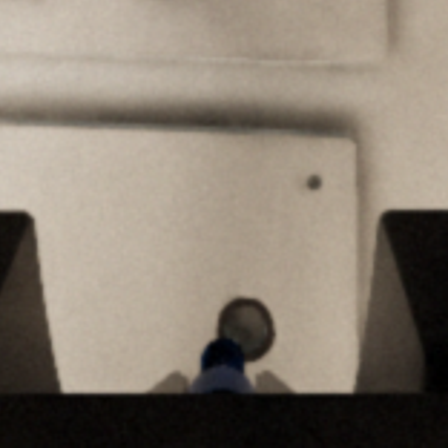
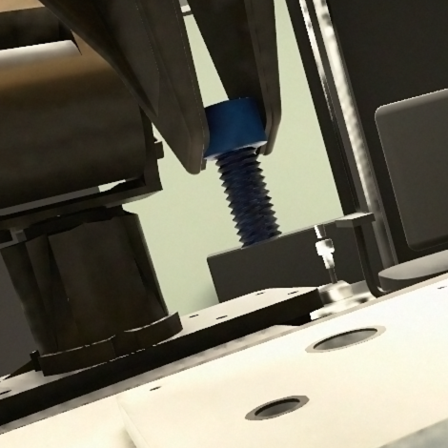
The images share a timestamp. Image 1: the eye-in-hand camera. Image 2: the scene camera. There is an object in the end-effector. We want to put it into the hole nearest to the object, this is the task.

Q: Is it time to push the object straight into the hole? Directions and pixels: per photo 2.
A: Not yet. Shift the object 5.9 mm to the left and 4.3 mm away from the viewer. Then guide it straight in.
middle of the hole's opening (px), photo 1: (245, 329)
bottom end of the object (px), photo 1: (222, 361)
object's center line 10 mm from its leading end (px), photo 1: (221, 388)
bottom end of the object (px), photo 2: (262, 242)
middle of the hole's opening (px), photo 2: (277, 407)
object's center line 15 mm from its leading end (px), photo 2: (237, 163)
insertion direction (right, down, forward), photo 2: [0.27, 0.96, 0.13]
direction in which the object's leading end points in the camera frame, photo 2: [0.28, 0.95, 0.11]
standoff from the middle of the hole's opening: 31.6 mm
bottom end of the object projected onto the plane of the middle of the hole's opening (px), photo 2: (308, 404)
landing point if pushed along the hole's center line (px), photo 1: (226, 299)
